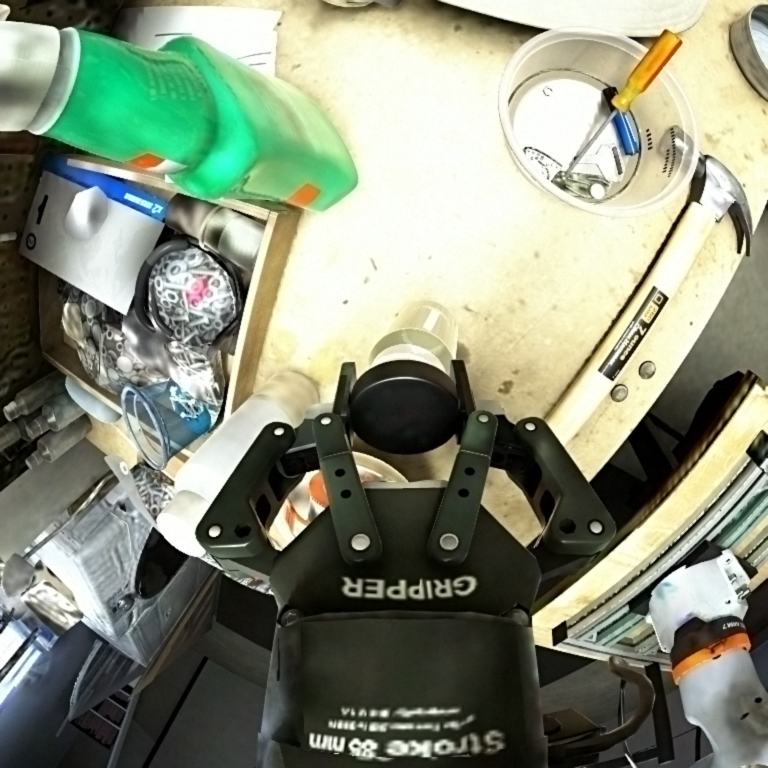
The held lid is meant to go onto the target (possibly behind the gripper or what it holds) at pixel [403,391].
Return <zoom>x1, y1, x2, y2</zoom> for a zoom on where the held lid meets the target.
<zoom>340, 320, 500, 480</zoom>
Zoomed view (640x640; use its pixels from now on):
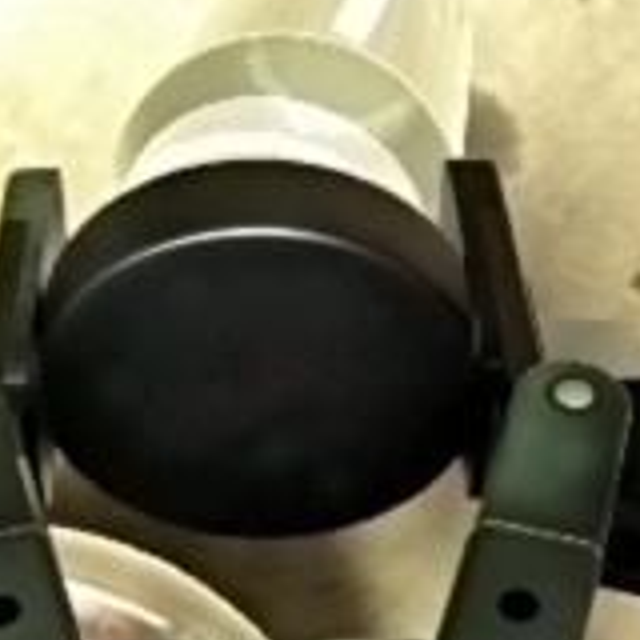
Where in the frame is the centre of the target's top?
[254, 287]
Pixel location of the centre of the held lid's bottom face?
[260, 330]
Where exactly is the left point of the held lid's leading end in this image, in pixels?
[46, 287]
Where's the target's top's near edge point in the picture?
[306, 138]
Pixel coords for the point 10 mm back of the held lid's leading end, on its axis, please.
[258, 392]
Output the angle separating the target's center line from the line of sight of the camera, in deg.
28°
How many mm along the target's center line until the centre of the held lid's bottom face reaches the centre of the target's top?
9.5 mm
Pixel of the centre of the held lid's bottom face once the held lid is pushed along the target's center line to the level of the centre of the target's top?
[272, 293]
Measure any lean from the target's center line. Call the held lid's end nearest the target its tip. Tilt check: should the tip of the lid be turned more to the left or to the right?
right
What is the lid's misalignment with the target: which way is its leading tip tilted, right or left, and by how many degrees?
Left, 12 degrees
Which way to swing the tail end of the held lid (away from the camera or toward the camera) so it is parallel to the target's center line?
Toward
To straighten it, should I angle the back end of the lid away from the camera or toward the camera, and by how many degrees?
Toward the camera, 13 degrees
